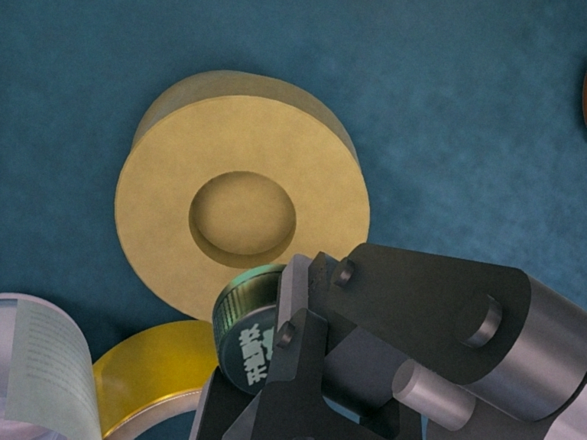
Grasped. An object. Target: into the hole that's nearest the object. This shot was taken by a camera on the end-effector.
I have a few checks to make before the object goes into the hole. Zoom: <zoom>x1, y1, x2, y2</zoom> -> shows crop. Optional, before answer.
<zoom>130, 100, 470, 440</zoom>
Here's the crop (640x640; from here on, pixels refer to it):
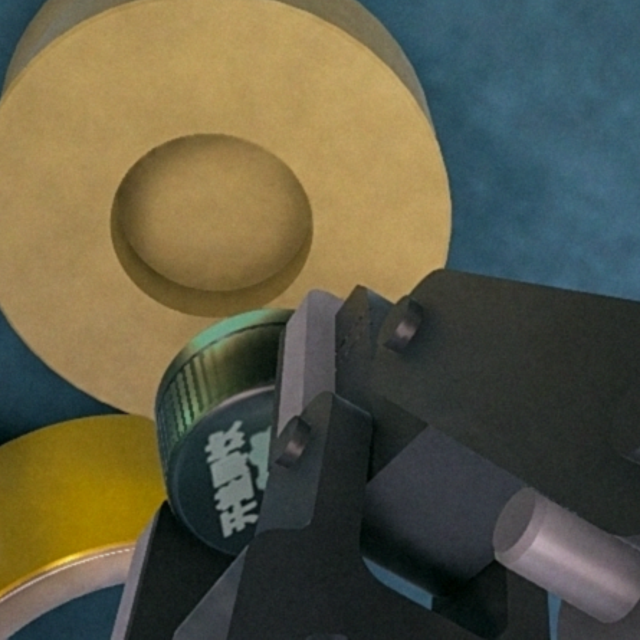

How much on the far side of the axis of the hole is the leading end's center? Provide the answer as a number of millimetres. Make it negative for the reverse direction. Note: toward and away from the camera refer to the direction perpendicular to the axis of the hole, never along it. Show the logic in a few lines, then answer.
Leading end at [264, 400], hole at [211, 228]
Gap along the axis ≈ 34.2 mm
Pushed straight in, it lands at [269, 287]
Its miss has a component of 53.4 px farther from the camera
Scale that way ≈ 5.54 px/mm
Offset = 53.4 / 5.54 = 9.6 mm
Final answer: 9.6

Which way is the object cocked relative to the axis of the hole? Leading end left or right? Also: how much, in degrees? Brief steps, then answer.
Leading end at [264, 400]
10 mm back along its center line: [278, 445]
If it were straight, that would be at [262, 441]
The difference has a component of 16.3 px right
At about 7.56 px/mm, that's 16.3 / 7.56 = 2.2 mm
Its tail end leans asin(2.2 / 10) = 13° that way, so its leading end points left
Final answer: 13 degrees left

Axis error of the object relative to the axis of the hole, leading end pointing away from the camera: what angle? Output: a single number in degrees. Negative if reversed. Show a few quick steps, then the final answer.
Leading end at [264, 400]
10 mm back along its center line: [278, 445]
If it were straight, that would be at [262, 441]
The difference has a component of 3.7 px farther from the camera
At about 6.34 px/mm, that's 3.7 / 6.34 = 0.6 mm
Its tail end leans asin(0.6 / 10) = 3° that way, so its leading end points closer to the camera
Final answer: -3

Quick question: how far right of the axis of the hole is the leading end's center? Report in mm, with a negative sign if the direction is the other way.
10.2

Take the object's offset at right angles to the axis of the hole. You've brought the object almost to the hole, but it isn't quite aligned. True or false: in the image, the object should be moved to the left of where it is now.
True

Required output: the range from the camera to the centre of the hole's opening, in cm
20.3 cm

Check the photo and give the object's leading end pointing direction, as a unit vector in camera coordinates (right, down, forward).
[-0.22, -0.48, 0.85]

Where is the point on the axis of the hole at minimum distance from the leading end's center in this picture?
[196, 334]

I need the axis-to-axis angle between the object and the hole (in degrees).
13
